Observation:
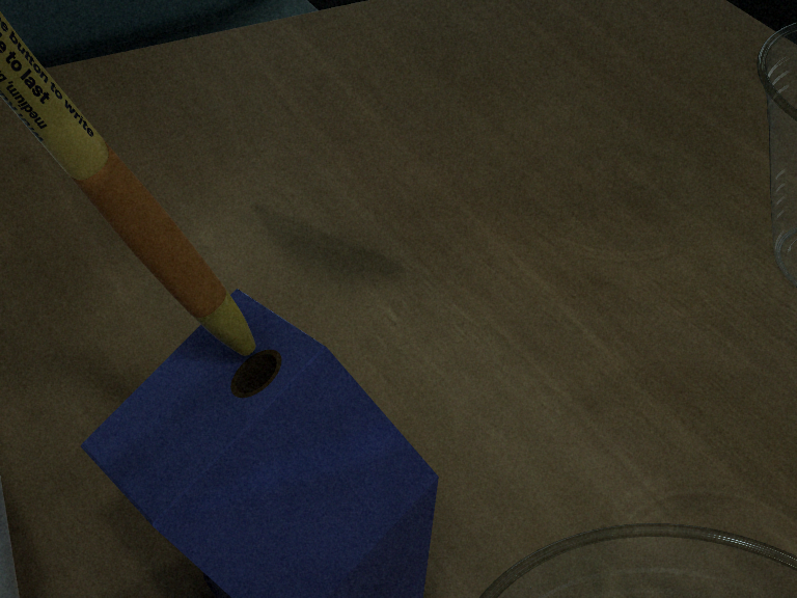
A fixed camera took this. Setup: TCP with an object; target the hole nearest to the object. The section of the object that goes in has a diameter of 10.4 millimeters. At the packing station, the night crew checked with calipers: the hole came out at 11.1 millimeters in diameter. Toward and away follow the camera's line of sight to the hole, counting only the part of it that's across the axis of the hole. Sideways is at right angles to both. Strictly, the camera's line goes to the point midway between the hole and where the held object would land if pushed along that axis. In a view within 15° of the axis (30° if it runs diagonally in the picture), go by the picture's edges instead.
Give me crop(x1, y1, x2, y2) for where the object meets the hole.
crop(110, 230, 320, 440)
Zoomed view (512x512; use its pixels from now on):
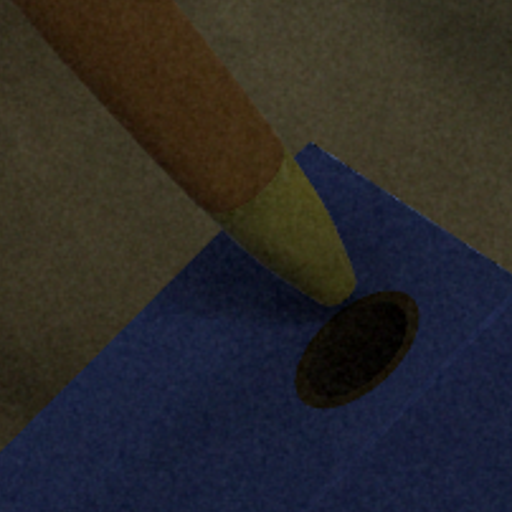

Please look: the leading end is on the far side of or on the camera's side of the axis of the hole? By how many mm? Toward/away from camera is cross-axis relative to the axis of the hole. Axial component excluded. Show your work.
Leading end at (339, 291), hole at (356, 348)
Gap along the axis ≈ 2.1 mm
Pushed straight in, it lands at (352, 305)
Its miss has a component of 35.2 px away from the camera
Scale that way ≈ 5.85 px/mm
Offset = 35.2 / 5.85 = 6.0 mm
Final answer: 6.0 mm to the far side
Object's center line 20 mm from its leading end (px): (216, 146)
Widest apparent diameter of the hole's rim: 121 px
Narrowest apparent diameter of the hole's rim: 65 px
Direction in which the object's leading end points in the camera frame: [0.49, 0.67, 0.57]
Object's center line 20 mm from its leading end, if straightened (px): (210, 150)
